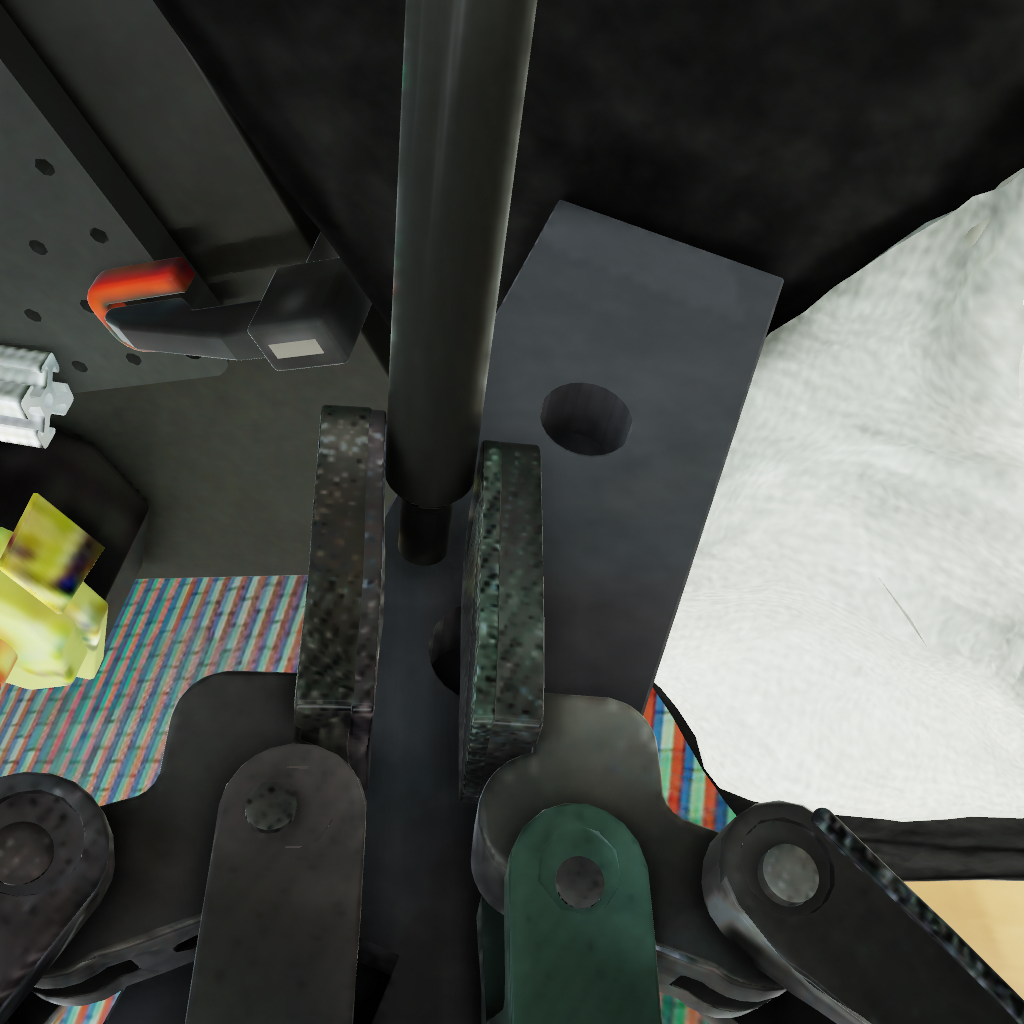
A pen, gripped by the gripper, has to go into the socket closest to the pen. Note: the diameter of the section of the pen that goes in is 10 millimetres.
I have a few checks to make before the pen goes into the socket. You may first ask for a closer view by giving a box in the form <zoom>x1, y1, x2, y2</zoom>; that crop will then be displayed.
<zoom>90, 260, 680, 850</zoom>
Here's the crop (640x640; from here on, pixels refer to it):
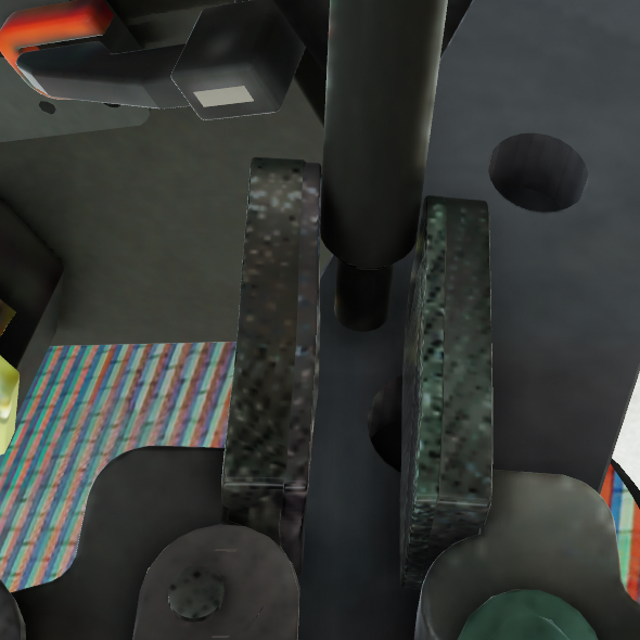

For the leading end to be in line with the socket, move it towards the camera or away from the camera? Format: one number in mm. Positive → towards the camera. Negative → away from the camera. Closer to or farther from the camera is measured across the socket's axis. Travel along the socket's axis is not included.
5.3

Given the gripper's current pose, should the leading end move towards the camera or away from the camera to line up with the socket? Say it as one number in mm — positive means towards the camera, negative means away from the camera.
5.3

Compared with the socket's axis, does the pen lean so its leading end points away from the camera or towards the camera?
Towards

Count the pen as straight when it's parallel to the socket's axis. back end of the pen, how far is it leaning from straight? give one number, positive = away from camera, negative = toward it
+9°

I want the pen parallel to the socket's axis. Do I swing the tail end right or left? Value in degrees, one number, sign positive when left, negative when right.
-1

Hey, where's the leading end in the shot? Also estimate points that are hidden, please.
(361, 311)

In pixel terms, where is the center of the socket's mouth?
(427, 423)

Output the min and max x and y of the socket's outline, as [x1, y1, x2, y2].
[367, 371, 486, 479]

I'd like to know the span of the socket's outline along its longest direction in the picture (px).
121

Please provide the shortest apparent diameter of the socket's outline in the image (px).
107

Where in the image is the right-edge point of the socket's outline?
(486, 433)

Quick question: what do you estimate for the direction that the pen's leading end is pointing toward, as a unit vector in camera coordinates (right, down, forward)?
[-0.12, 0.68, 0.72]

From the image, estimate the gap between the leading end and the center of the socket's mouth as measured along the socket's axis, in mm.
14.1

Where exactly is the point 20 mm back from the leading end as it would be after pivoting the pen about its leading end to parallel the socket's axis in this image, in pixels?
(373, 203)

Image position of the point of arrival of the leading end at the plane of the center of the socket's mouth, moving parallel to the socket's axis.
(354, 372)
